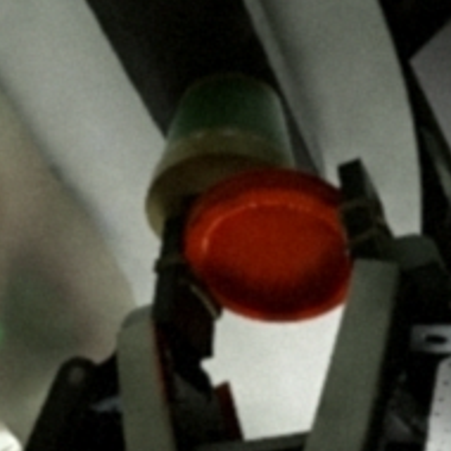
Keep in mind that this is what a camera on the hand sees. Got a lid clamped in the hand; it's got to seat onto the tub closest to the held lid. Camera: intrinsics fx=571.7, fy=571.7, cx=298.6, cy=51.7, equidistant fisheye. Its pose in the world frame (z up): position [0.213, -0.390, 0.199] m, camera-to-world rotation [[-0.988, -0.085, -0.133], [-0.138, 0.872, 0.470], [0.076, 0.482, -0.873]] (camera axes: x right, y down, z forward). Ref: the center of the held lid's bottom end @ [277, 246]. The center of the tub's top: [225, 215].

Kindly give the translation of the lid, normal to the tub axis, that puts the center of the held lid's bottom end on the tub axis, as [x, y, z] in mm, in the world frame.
[14.5, -1.0, 0.0]

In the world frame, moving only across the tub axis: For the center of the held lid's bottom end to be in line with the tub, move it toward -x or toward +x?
+x

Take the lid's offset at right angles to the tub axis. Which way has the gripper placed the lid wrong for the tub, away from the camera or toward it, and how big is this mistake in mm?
Away from the camera, 2 mm.

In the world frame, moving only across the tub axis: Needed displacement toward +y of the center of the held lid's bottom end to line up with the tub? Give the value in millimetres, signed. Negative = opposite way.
-1

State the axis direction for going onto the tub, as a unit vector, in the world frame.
[0.00, 0.00, -1.00]

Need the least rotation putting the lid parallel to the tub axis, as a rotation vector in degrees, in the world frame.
[-8, -7, 0]

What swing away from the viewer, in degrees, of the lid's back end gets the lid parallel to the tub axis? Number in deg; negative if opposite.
9

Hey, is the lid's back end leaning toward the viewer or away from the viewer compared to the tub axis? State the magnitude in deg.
9° toward

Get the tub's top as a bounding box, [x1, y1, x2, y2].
[145, 153, 305, 266]

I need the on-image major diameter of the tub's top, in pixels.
161

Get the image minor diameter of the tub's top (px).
112

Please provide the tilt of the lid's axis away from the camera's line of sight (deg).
40

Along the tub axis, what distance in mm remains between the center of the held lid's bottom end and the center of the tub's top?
10 mm

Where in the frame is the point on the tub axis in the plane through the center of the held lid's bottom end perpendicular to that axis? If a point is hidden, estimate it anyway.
[224, 240]

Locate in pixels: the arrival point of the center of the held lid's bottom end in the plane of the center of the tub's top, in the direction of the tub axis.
[275, 220]

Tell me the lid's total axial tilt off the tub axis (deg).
11
